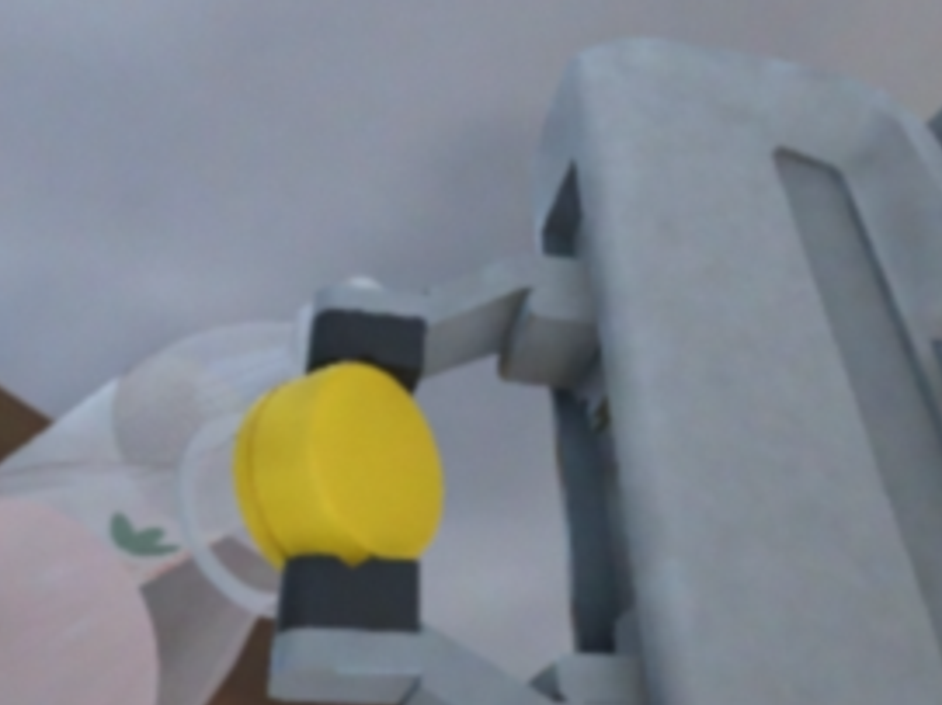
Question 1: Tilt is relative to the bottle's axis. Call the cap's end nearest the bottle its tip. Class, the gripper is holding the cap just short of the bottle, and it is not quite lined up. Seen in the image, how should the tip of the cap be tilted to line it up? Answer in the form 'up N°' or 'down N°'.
down 8.1°
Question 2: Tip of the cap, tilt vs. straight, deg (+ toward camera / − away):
-5.2°
